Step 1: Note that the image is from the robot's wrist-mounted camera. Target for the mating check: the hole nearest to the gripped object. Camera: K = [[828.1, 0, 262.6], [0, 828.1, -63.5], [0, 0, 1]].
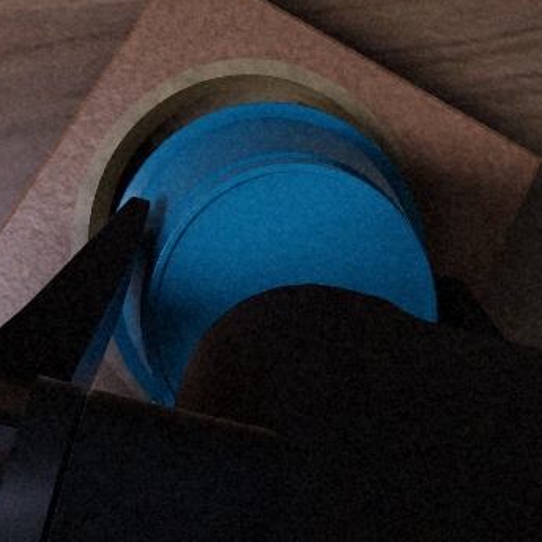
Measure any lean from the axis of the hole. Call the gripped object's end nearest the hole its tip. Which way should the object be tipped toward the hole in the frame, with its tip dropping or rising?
dropping

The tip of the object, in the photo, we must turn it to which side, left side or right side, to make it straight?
right

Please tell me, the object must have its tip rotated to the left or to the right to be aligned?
To the right.

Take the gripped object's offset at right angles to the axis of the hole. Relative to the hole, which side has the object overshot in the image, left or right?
Right

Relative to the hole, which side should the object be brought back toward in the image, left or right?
Left

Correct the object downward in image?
No
